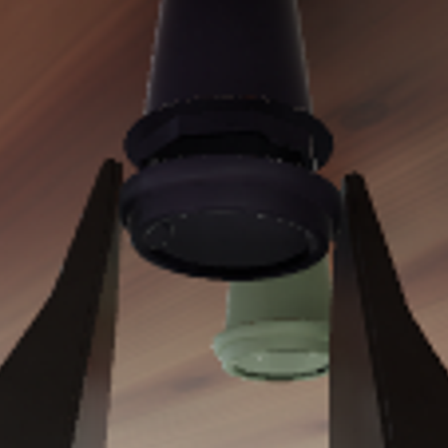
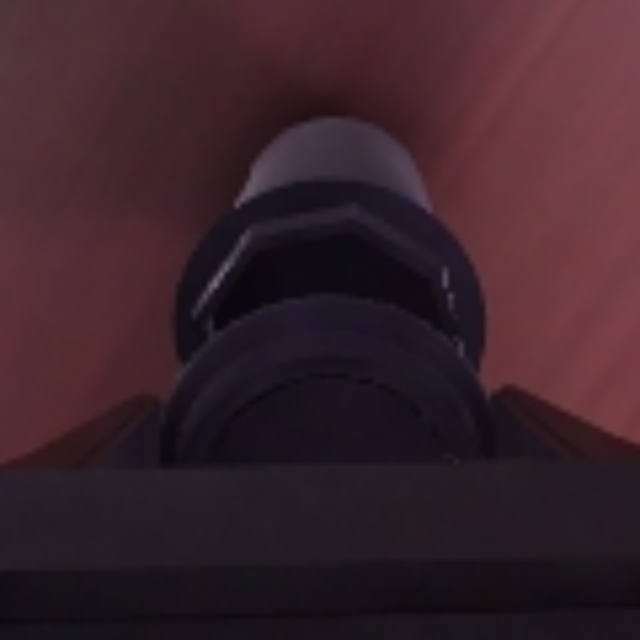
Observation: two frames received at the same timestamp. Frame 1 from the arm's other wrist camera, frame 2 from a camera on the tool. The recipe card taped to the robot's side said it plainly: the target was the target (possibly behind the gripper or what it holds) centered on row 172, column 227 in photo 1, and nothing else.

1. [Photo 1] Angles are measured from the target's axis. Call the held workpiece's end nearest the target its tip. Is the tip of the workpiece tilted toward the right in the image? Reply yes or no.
yes
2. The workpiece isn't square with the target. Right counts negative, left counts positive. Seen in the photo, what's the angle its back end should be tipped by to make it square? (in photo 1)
-2°
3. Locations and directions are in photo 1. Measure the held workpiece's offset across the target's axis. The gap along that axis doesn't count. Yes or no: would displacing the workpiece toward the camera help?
No
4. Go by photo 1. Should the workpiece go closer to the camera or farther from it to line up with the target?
Farther
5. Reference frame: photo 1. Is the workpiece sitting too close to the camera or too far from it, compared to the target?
Too close
